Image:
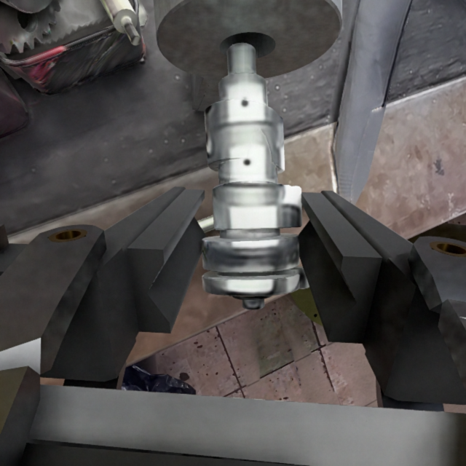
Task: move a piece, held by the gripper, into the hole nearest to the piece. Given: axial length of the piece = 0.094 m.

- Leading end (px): [241, 50]
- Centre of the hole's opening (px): [247, 47]
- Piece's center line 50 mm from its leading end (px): [246, 193]
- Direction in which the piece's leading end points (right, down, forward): [-0.04, -1.00, -0.07]
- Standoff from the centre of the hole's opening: 0.5 mm
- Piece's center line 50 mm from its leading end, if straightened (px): [246, 193]
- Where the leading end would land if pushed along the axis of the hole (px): [241, 48]
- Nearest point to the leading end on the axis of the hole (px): [247, 48]
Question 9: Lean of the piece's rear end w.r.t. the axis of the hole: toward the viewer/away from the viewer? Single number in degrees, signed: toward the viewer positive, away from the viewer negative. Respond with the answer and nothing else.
4.4
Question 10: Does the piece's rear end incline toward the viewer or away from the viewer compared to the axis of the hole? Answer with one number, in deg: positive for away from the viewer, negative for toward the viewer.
-4.4
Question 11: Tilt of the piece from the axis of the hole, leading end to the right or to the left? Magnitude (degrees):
Right, 0.1°
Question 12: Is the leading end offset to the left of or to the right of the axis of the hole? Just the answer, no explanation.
Left
